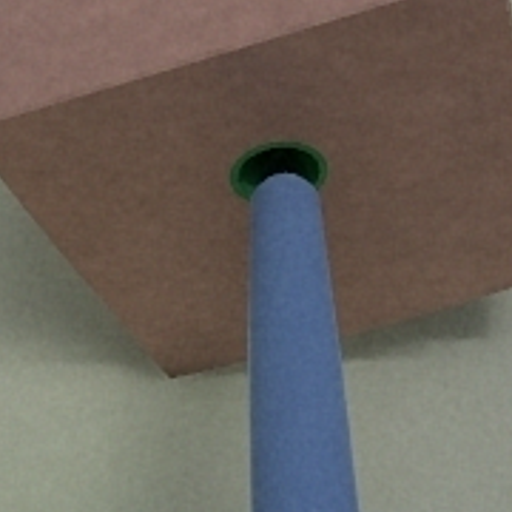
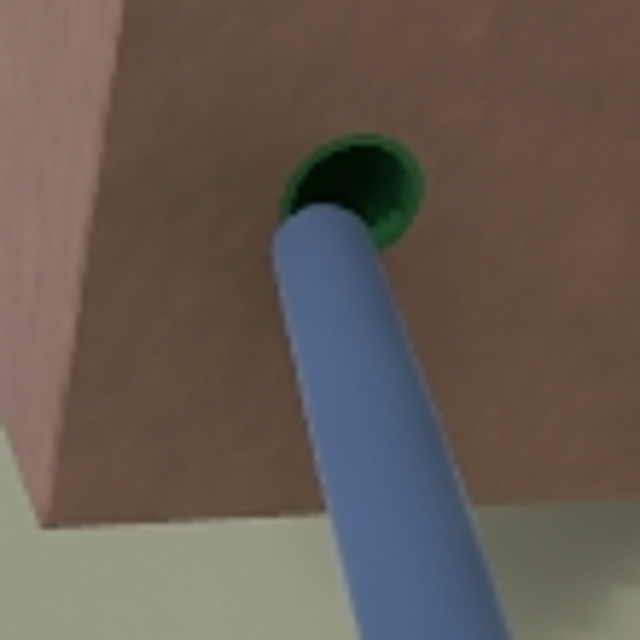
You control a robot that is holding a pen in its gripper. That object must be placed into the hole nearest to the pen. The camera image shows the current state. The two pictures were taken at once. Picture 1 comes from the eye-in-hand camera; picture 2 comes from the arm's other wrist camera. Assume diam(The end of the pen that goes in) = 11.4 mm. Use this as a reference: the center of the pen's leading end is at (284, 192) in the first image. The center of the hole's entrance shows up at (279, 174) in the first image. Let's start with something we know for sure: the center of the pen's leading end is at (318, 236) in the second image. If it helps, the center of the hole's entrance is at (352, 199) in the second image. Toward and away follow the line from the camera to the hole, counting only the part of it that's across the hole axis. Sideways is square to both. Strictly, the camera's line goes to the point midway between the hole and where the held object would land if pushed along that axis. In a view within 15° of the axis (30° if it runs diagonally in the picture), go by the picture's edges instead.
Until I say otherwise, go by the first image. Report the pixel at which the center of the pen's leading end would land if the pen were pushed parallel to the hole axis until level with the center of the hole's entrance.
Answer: (276, 141)

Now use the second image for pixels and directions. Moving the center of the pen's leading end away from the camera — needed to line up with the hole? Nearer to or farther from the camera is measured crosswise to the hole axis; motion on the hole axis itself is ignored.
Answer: Yes

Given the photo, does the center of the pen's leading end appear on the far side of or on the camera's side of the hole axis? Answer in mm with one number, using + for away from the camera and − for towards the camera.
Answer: -6.4

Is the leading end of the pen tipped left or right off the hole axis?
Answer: Right

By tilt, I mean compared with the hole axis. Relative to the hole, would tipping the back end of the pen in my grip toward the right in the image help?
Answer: Yes

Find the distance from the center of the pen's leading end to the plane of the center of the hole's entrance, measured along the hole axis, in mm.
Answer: 10.3

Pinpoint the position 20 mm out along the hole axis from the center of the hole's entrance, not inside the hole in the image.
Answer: (423, 306)

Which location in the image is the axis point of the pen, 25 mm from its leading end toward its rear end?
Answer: (363, 391)

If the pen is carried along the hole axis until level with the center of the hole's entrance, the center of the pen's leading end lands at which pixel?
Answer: (285, 183)

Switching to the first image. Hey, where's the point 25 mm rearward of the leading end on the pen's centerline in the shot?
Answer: (292, 321)

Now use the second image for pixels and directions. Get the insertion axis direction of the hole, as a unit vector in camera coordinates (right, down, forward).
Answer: [-0.21, -0.39, 0.90]
